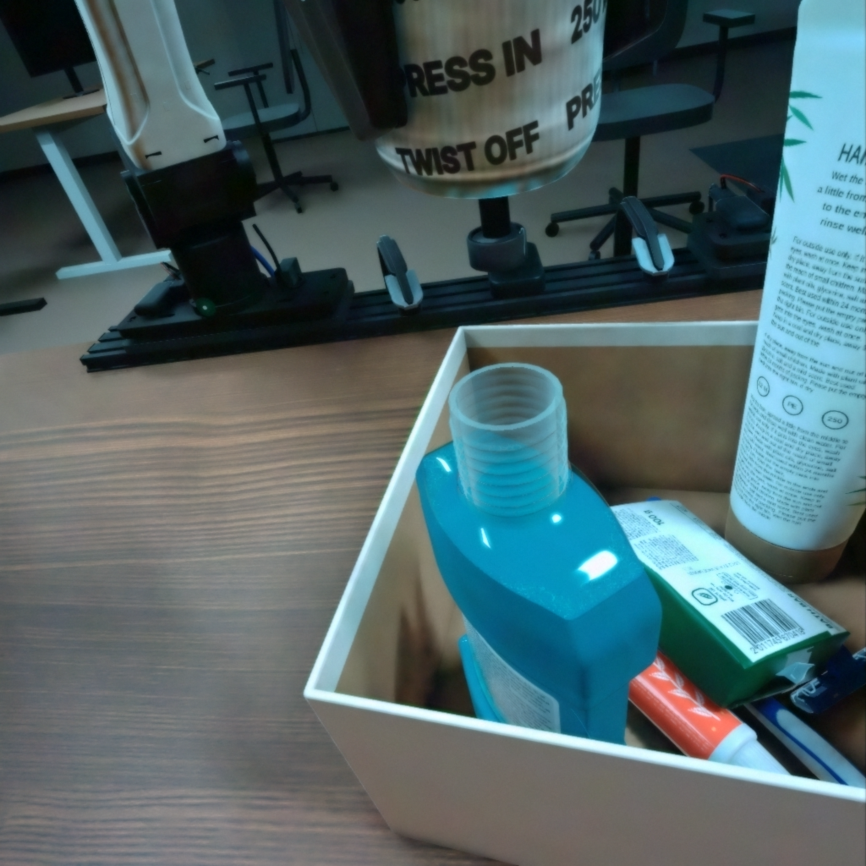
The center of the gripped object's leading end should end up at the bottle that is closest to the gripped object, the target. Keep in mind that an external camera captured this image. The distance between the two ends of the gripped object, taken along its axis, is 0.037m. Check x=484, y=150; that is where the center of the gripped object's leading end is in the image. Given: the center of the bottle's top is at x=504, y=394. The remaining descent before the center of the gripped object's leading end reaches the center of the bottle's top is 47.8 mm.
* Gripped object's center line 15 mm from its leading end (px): x=481, y=36
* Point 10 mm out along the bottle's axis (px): x=500, y=352
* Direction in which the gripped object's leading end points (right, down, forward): [0.10, 0.64, 0.76]
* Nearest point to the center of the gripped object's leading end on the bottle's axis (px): x=477, y=146
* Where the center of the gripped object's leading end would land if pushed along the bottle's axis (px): x=510, y=402

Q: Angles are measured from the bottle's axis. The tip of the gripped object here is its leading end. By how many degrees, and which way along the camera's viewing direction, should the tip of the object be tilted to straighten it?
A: 10.7° toward the camera

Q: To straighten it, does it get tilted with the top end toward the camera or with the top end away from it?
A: Top away

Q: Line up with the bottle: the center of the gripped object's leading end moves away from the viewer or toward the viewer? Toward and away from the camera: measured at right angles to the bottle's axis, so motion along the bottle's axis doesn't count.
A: Away

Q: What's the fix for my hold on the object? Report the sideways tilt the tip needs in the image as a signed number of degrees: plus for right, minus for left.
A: 4.2°

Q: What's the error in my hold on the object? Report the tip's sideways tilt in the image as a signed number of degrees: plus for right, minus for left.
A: -4.2°
